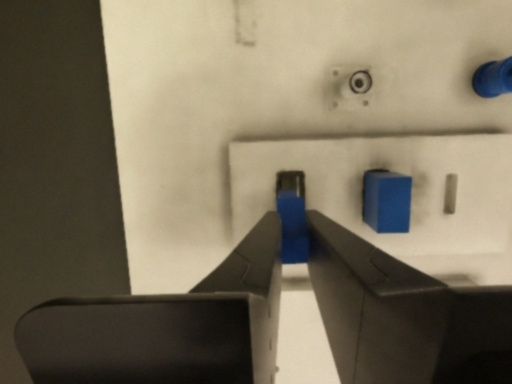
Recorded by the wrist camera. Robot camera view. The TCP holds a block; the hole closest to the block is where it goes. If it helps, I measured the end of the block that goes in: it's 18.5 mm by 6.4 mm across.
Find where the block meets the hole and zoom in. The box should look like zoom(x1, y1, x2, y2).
zoom(230, 140, 360, 270)
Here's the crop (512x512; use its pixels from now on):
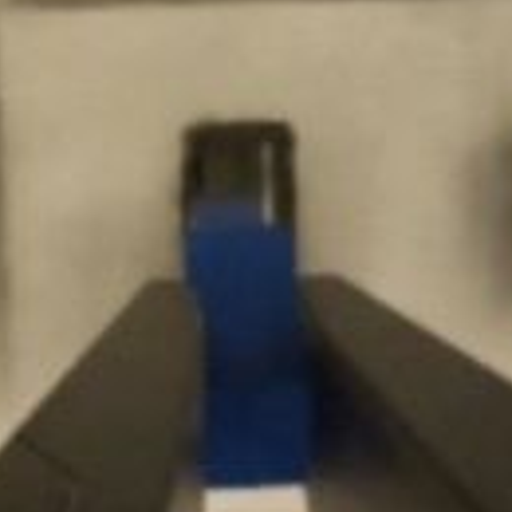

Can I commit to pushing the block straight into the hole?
No. Tilt the block's rear end 14° up in the image, pivoting on its leading end. Shift the block 2.0 mm right and 2.3 mm up in the image. Then push it straight in.

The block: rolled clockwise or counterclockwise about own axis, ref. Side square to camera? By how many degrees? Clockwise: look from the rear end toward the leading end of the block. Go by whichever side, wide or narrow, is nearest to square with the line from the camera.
7° clockwise

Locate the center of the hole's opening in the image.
[239, 234]

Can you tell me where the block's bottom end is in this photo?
[227, 281]

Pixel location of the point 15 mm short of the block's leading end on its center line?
[241, 361]

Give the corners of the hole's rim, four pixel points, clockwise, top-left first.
[201, 145], [273, 143], [275, 322], [205, 324]

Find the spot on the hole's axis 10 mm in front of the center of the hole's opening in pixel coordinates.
[247, 255]

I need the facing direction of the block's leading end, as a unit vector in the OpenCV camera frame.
[0.01, -0.41, 0.91]

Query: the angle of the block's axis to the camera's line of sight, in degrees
28

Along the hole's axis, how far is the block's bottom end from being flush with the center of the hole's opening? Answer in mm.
Unclear when looking along the axis: about 7 to 21 mm. A side view would help.

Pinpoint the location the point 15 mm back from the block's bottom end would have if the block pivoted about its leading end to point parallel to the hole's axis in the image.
[240, 322]

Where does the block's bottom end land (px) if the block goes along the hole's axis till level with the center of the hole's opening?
[220, 256]
